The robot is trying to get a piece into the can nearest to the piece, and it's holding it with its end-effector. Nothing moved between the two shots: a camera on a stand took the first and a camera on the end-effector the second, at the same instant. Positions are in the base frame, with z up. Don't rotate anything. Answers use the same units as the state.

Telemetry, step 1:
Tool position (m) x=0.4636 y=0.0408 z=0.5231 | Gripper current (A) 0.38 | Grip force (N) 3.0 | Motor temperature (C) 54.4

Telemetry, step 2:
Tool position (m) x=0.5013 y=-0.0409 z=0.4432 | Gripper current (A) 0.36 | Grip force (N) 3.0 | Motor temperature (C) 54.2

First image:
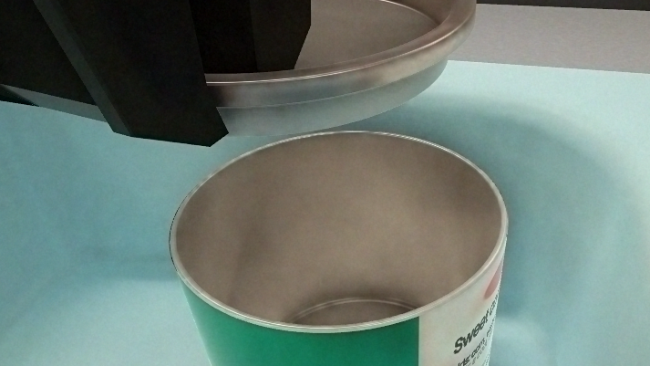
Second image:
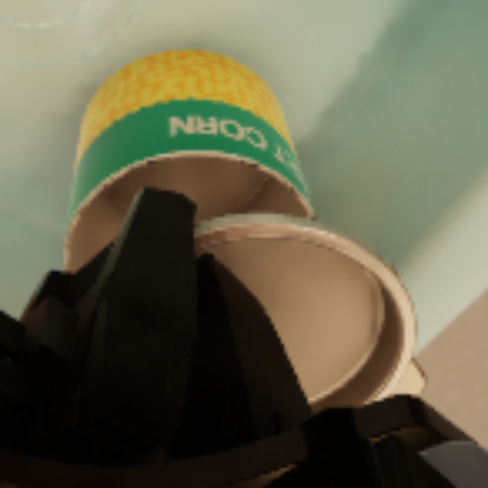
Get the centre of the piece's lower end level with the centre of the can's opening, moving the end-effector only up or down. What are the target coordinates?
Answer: x=0.5013 y=-0.0409 z=0.4182
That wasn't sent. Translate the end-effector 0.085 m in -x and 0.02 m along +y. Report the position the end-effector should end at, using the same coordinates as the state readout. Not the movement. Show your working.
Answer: Now at x=0.5013 y=-0.0409 z=0.4432
Move by x=-0.0850 y=0.0200 z=0.0000
x: 0.5013 - 0.0850 = 0.4163
y: -0.0409 + 0.0200 = -0.0209
z: 0.4432 + 0.0000 = 0.4432
So: x=0.4163 y=-0.0209 z=0.4432
